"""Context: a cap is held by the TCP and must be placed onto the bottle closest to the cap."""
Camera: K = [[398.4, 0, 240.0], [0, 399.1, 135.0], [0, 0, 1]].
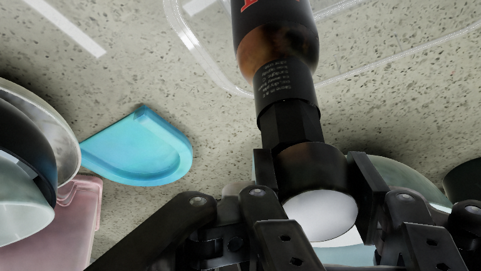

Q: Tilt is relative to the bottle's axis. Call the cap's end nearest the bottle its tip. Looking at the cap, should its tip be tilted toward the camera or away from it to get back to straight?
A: toward

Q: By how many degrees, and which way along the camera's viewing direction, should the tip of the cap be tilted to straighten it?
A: 13° toward the camera

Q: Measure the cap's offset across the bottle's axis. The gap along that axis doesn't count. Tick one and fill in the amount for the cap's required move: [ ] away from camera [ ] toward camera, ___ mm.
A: Toward camera, 2.3 mm

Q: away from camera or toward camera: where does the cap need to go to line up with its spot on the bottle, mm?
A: toward camera, 2.3 mm

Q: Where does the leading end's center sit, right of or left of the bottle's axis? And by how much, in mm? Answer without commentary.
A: right, 4.5 mm

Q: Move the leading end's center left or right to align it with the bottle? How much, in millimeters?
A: left, 4.5 mm

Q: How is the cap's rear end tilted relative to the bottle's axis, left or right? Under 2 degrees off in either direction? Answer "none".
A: none
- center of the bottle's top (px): (295, 158)
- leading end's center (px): (308, 171)
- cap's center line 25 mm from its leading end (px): (316, 218)
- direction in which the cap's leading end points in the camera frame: [0.00, -0.64, 0.77]
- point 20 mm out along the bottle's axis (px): (301, 200)
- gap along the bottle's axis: 5.8 mm
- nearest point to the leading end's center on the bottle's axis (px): (297, 170)
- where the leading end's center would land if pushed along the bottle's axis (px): (306, 160)
